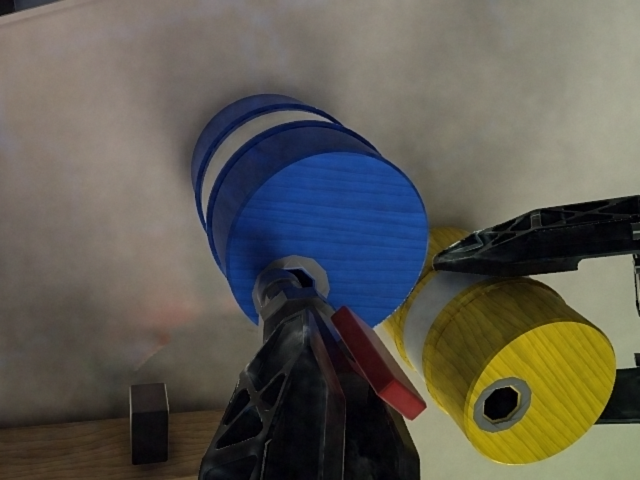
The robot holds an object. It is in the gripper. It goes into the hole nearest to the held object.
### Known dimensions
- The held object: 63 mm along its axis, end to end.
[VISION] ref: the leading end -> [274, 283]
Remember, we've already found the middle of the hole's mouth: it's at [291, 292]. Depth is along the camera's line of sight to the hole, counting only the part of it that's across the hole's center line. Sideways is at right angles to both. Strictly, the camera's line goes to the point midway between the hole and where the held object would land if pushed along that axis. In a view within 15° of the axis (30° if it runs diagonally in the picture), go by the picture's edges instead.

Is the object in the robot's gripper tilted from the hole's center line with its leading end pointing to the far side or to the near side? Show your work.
If it were straight, the object would be seen about 28° from end-on
It's seen about 34° from end-on
Its back end leans 34 - 28 = 6° to the far side, so its leading end points to the near side
Answer: near side
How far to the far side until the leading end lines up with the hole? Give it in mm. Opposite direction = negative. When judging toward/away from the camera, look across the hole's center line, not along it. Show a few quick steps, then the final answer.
Leading end at [274, 283], hole at [291, 292]
Gap along the axis ≈ 2.2 mm
Pushed straight in, it lands at [272, 279]
Its miss has a component of 19.7 px to the near side
Scale that way ≈ 3.13 px/mm
Offset = 19.7 / 3.13 = 6.3 mm
Answer: 6.3
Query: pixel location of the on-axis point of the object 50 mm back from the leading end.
[338, 399]
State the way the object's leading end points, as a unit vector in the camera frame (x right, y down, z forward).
[-0.33, -0.44, 0.84]
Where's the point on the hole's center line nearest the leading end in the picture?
[293, 295]
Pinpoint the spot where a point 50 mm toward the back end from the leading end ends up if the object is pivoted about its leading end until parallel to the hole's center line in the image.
[327, 383]
